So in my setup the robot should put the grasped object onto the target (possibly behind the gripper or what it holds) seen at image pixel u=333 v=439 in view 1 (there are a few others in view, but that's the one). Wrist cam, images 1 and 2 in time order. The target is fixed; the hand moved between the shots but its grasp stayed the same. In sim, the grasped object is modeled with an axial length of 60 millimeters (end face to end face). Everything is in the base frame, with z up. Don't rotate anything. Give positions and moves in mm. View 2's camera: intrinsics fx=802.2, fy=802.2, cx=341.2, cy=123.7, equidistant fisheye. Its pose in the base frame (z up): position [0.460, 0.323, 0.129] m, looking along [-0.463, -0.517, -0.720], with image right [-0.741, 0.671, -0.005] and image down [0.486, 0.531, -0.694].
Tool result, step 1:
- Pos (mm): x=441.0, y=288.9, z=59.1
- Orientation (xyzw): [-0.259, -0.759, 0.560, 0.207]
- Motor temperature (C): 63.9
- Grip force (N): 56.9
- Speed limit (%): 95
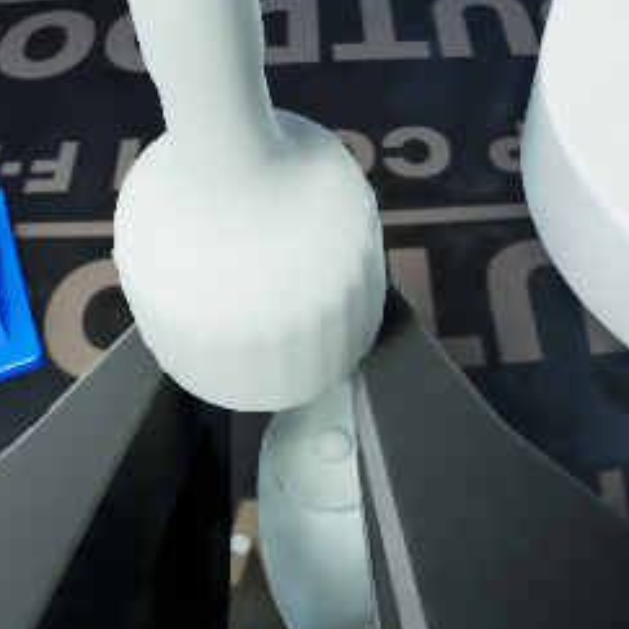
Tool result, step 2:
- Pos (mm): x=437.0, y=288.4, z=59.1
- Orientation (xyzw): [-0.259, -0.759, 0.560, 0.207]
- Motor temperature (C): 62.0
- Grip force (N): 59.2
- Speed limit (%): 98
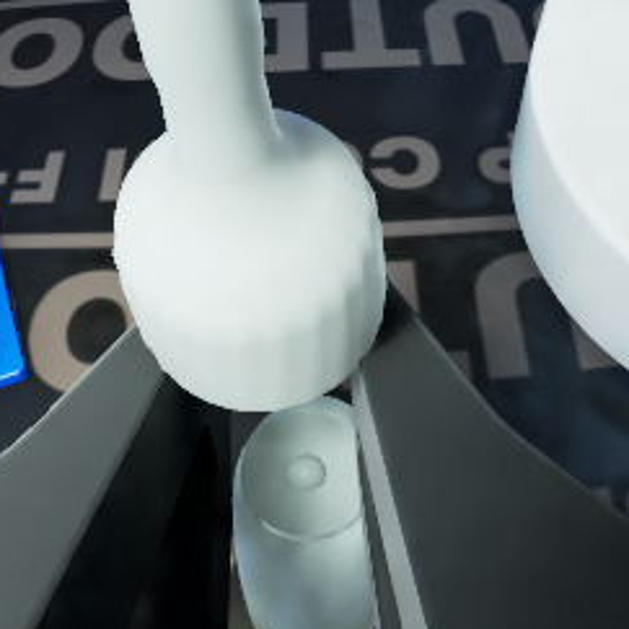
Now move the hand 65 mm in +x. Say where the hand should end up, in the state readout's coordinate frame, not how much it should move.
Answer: x=502.0, y=288.4, z=59.1
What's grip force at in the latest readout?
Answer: 59.2 N
